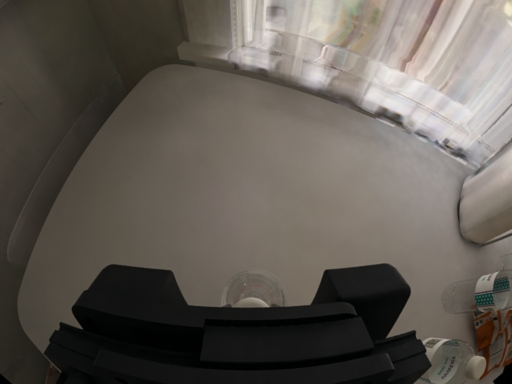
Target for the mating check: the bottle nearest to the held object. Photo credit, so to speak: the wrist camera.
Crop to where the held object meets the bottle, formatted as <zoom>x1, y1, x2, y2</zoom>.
<zoom>200, 280, 300, 380</zoom>
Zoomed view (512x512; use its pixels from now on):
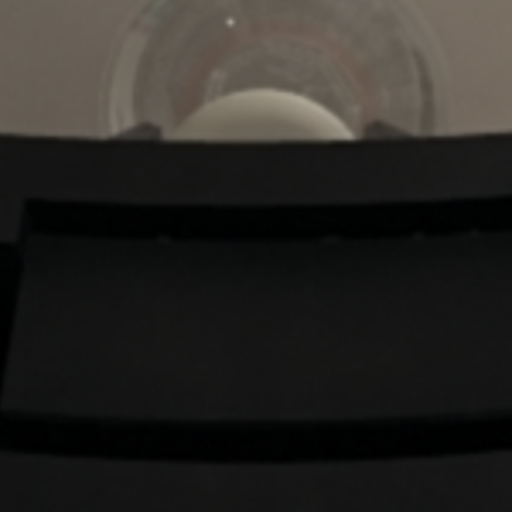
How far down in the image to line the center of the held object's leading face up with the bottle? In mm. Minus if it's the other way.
-9.7
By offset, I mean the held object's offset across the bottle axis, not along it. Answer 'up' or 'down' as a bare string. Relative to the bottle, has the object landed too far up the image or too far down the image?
down
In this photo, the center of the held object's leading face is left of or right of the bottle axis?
Left
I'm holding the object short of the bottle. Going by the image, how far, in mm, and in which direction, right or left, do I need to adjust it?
2.3 mm, right
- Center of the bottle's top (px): [278, 119]
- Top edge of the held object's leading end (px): [262, 89]
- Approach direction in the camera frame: [-0.02, 0.42, 0.91]
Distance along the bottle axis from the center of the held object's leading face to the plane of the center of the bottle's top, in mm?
Hard to tell when looking along the axis: probably 3 to 22 mm. A look from the side would settle it.
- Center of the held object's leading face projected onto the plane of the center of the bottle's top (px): [262, 185]
